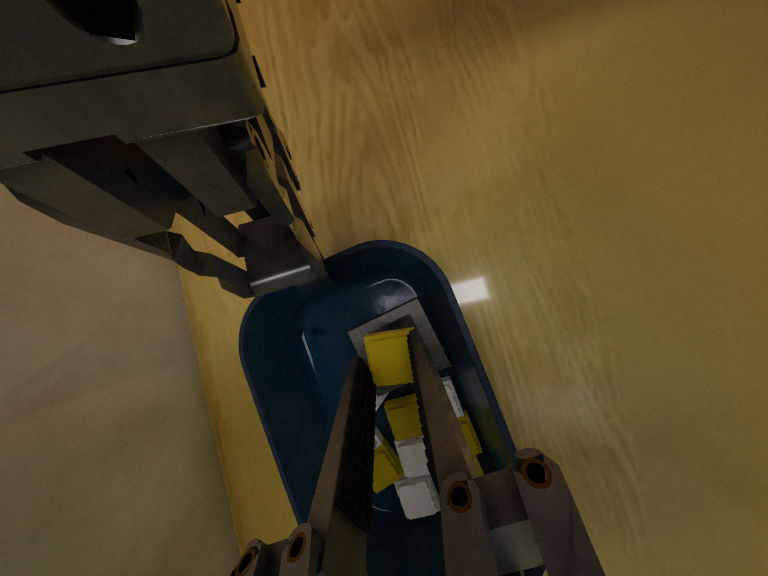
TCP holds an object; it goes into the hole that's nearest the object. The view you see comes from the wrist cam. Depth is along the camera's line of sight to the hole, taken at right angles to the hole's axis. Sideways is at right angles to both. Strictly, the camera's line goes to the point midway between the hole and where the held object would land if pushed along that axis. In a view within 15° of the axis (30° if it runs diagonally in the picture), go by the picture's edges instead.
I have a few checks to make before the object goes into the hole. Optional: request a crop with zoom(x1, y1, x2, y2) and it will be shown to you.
zoom(320, 280, 460, 420)
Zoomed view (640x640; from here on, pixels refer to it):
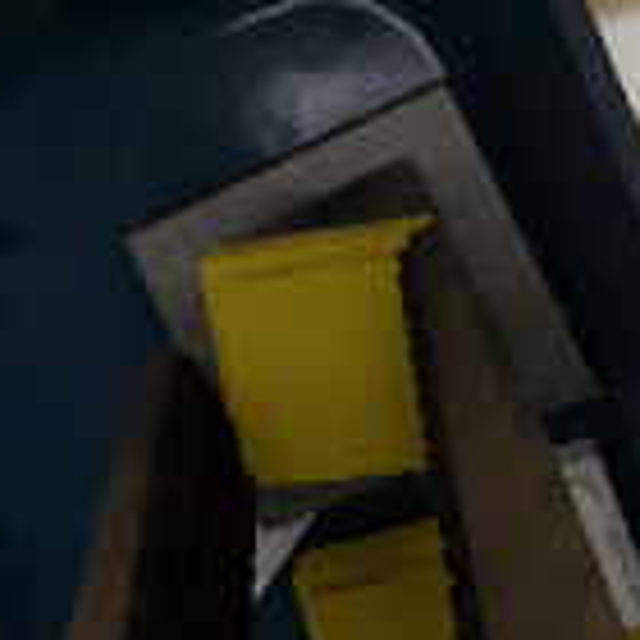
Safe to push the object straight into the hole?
Not yet. Turn the object 16.3 degrees counterclockwise, as seen from its back end. Then slide it straight in.
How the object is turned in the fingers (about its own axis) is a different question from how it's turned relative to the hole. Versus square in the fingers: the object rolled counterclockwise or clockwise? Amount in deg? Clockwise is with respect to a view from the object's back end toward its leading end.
clockwise, 16.7 degrees
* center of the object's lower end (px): (341, 339)
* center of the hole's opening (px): (361, 295)
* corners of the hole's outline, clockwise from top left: (221, 243), (409, 153), (507, 351), (313, 436)
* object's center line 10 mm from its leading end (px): (330, 362)
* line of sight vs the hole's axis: 15.4 degrees
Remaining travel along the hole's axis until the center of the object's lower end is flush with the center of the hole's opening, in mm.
Hard to tell at this size: roughly 15 to 34 mm. A closer look would help.
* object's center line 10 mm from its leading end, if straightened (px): (331, 361)
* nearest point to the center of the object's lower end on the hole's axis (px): (338, 351)
